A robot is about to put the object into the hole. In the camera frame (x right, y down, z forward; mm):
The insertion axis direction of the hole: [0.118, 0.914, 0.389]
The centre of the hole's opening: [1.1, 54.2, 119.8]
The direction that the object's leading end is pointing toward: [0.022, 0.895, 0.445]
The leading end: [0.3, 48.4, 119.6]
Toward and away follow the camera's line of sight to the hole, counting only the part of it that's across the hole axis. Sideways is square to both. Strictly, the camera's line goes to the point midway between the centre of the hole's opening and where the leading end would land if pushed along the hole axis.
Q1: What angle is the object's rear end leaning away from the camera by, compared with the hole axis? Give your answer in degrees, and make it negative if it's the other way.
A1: -4

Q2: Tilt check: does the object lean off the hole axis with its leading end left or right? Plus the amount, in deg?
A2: 5 deg left

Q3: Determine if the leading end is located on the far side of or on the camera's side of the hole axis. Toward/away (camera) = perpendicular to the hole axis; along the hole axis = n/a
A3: far side
